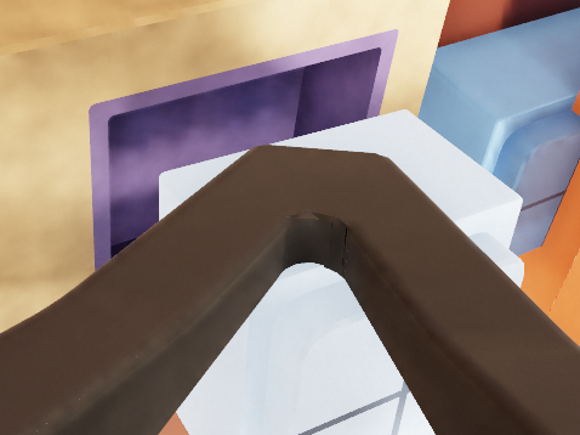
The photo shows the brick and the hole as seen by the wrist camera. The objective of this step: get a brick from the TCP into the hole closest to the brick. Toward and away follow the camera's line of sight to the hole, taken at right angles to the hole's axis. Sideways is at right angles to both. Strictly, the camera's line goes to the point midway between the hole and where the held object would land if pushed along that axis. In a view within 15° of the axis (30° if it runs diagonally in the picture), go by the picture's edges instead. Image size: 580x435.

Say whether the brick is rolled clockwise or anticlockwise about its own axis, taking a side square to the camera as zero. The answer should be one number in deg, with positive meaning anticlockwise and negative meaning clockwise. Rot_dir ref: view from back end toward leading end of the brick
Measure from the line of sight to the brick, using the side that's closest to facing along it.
-34
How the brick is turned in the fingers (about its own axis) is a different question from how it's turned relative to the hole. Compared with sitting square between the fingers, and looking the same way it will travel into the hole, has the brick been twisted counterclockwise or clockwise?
clockwise
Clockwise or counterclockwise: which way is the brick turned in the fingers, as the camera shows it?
clockwise
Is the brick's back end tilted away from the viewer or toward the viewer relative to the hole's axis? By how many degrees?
toward, 6°
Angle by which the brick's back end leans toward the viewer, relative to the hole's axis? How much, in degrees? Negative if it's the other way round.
6
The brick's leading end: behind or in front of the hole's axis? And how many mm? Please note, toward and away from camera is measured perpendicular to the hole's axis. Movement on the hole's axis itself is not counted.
behind, 2 mm
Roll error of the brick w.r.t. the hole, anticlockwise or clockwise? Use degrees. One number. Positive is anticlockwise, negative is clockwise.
-1
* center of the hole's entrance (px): [242, 195]
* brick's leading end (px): [280, 250]
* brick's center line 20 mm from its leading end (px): [380, 364]
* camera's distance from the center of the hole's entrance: 10.7 cm
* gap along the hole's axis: 9 mm
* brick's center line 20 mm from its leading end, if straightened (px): [379, 377]
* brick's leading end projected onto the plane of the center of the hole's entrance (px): [244, 205]
